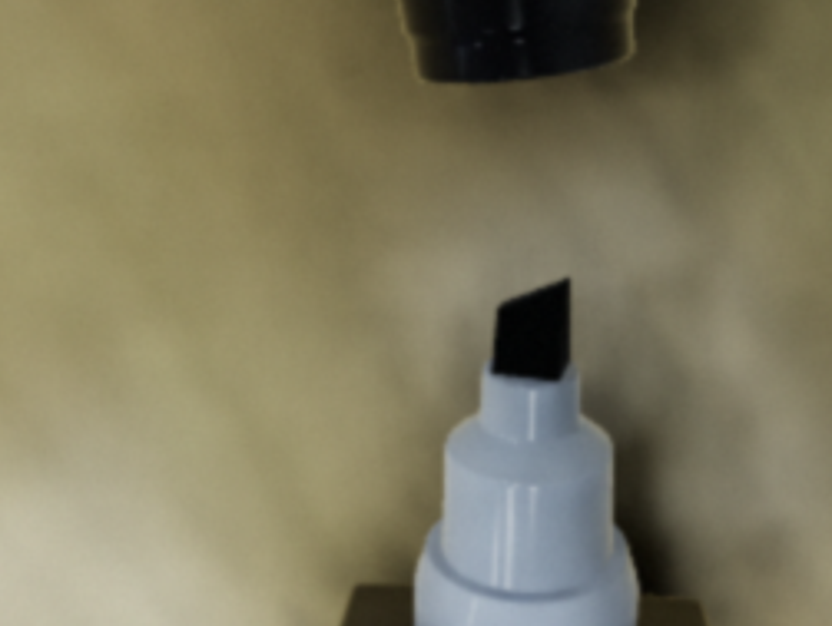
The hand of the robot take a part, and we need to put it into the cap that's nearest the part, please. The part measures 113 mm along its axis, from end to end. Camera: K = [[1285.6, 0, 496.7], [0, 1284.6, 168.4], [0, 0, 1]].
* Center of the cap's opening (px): [524, 65]
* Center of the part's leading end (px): [546, 278]
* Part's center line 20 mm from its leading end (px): [539, 537]
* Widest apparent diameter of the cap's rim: 187 px
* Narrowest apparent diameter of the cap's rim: 25 px
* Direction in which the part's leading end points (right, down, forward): [0.02, -0.97, -0.25]
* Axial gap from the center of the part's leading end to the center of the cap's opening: 14.5 mm
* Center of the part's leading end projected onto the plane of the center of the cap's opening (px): [522, 71]
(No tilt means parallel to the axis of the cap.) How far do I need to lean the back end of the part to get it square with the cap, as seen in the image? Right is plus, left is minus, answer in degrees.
8°
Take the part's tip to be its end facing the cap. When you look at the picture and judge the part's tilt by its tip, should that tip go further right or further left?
The tip should go further left.
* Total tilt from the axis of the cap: 8°
